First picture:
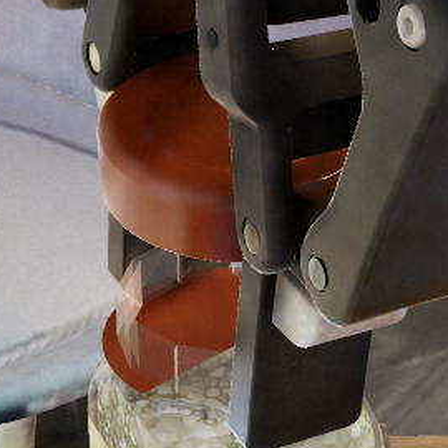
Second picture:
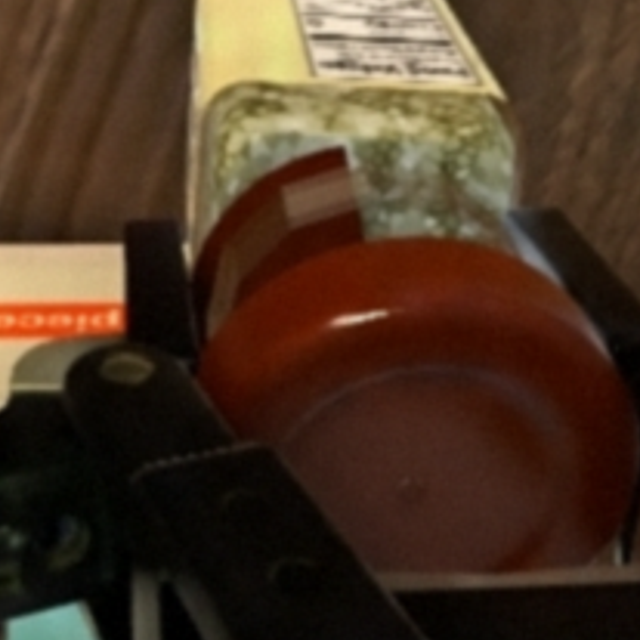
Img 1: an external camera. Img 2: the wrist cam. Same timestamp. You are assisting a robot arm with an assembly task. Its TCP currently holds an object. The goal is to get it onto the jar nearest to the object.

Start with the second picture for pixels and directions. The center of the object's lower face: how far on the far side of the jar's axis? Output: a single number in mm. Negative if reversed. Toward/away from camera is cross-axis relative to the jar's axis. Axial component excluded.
-2.1
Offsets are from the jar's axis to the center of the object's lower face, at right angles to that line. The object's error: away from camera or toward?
Toward the camera.
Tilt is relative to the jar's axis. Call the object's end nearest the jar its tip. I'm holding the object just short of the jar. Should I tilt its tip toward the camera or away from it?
Away from the camera.
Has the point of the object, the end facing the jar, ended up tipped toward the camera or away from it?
Toward the camera
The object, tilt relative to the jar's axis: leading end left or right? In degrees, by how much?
left, 2.4°
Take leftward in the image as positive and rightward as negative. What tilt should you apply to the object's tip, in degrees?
-2.4°
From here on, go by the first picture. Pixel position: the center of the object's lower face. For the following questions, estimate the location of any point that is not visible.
(241, 181)
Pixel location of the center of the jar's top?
(233, 289)
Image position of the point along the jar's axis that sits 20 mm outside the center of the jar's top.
(233, 186)
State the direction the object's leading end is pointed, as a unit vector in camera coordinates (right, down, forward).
[-0.07, 0.78, 0.62]
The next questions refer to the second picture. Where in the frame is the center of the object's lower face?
(390, 422)
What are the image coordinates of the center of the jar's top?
(373, 343)
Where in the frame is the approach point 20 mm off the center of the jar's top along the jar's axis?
(397, 438)
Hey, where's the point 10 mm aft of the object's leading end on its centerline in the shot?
(409, 481)
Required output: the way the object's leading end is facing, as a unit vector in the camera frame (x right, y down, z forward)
[-0.04, -0.51, 0.86]
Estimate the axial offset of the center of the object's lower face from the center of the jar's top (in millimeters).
19.9 mm
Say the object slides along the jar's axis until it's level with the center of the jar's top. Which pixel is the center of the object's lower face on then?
(366, 329)
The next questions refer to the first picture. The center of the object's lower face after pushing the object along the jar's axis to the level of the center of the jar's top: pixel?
(241, 284)
